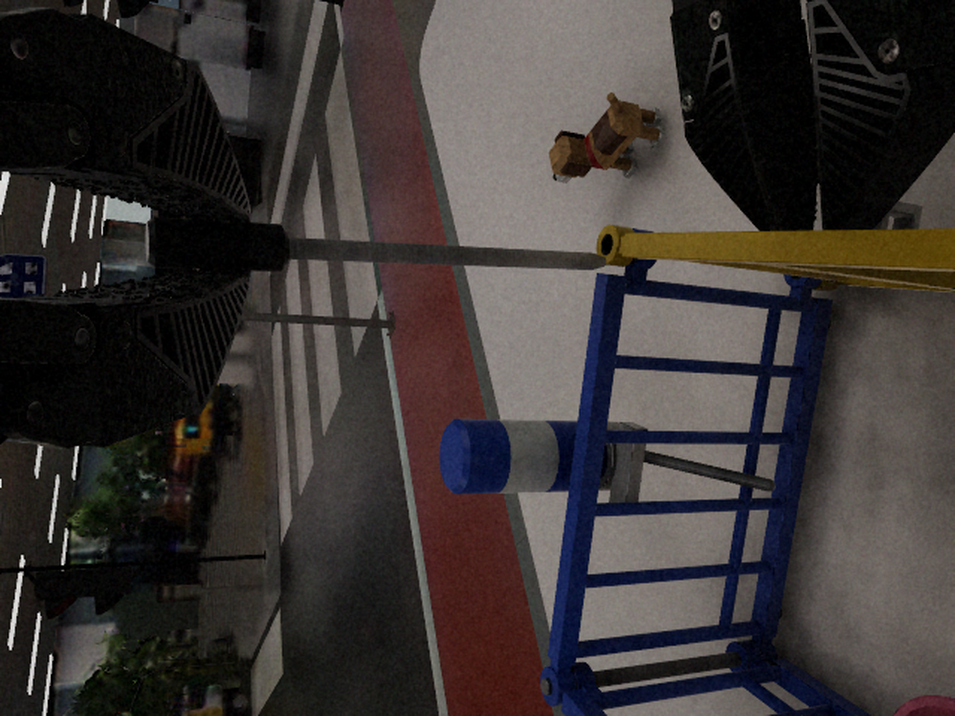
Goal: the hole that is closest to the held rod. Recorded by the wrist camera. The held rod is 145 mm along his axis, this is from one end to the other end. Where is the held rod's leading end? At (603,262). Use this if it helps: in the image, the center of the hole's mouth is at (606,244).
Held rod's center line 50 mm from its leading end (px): (476,256)
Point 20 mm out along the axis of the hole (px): (556,238)
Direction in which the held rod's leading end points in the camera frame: [0.88, -0.03, 0.47]
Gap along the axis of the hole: 1.9 mm
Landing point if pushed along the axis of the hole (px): (608,262)
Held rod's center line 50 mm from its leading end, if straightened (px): (470,246)
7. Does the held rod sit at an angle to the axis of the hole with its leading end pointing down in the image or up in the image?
Up
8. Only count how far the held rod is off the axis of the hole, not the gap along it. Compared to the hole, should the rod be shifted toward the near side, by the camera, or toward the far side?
Toward the far side, 2.6 mm.
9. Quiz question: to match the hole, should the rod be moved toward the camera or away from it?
Away from it
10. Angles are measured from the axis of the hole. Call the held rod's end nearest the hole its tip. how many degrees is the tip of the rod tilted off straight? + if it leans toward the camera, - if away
-5°
